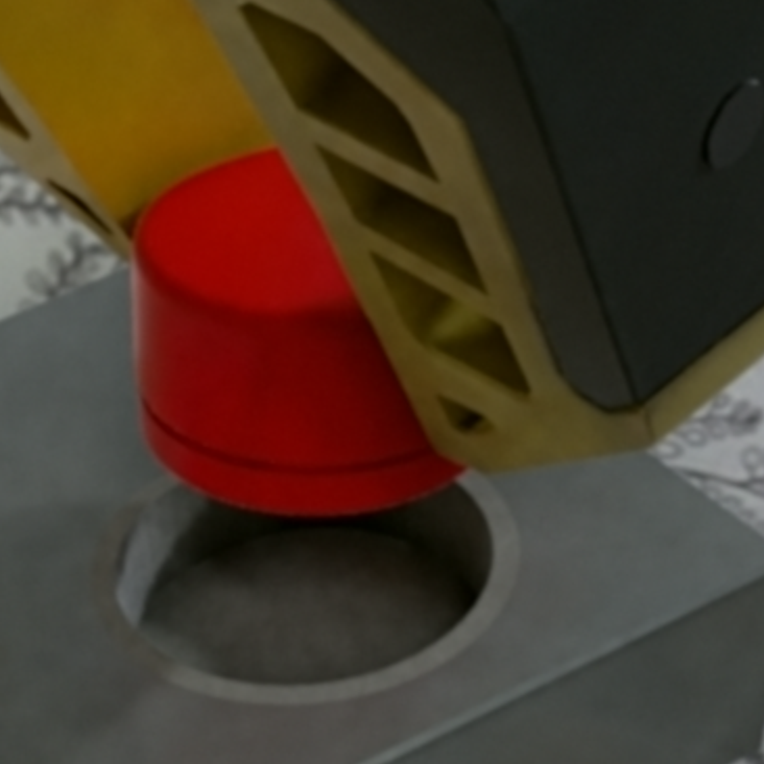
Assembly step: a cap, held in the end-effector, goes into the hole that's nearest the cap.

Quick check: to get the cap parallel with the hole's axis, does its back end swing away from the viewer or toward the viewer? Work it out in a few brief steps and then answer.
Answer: Leading end at (319, 410)
10 mm back along its center line: (321, 300)
If it were straight, that would be at (313, 304)
The difference has a component of 3.1 px away from the viewer
At about 7.02 px/mm, that's 3.1 / 7.02 = 0.4 mm
Its back end leans asin(0.4 / 10) = 2° that way, so its leading end points toward the viewer
So: toward
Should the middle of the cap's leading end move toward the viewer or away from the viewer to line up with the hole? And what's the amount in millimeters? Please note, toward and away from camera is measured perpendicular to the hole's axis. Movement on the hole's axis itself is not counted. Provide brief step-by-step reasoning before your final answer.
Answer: Leading end at (319, 410), hole at (300, 555)
Gap along the axis ≈ 10.7 mm
Pushed straight in, it lands at (325, 513)
Its miss has a component of 40.0 px away from the viewer
Scale that way ≈ 7.39 px/mm
Offset = 40.0 / 7.39 = 5.4 mm
So: 5.4 mm toward
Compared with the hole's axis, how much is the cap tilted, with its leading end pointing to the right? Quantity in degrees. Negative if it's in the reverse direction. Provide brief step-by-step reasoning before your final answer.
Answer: Leading end at (319, 410)
10 mm back along its center line: (321, 300)
If it were straight, that would be at (313, 304)
The difference has a component of 8.3 px to the right
At about 12.87 px/mm, that's 8.3 / 12.87 = 0.6 mm
Its back end leans asin(0.6 / 10) = 3° that way, so its leading end points to the left
So: -3
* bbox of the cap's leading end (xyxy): [141, 317, 502, 516]
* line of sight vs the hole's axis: 50°
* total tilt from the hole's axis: 4°
